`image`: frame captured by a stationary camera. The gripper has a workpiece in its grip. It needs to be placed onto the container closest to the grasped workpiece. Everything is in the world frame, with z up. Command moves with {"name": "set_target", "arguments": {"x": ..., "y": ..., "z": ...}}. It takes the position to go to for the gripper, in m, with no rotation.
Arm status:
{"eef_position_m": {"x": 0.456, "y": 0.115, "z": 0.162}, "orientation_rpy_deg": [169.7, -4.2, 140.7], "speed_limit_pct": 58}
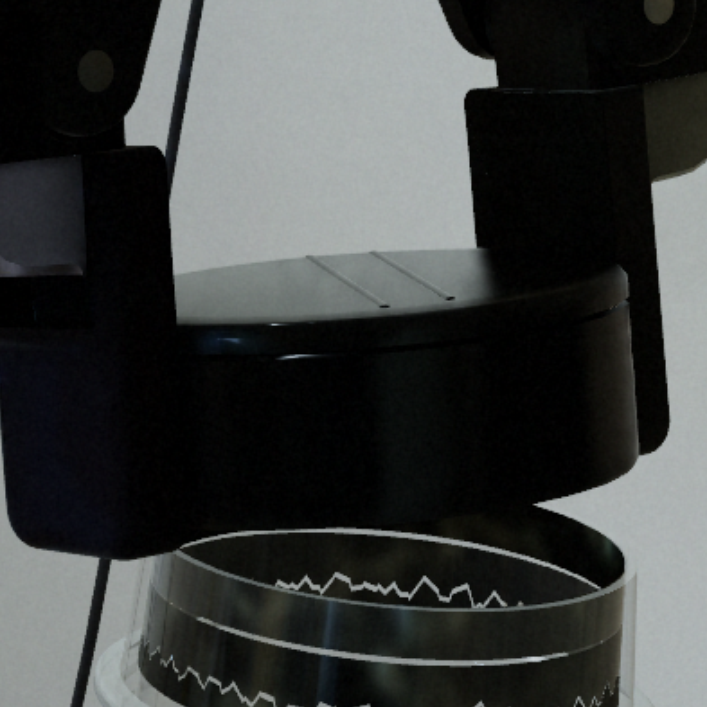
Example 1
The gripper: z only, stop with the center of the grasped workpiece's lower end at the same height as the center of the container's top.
{"name": "set_target", "arguments": {"x": 0.456, "y": 0.115, "z": 0.157}}
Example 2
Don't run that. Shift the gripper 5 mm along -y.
{"name": "set_target", "arguments": {"x": 0.456, "y": 0.110, "z": 0.162}}
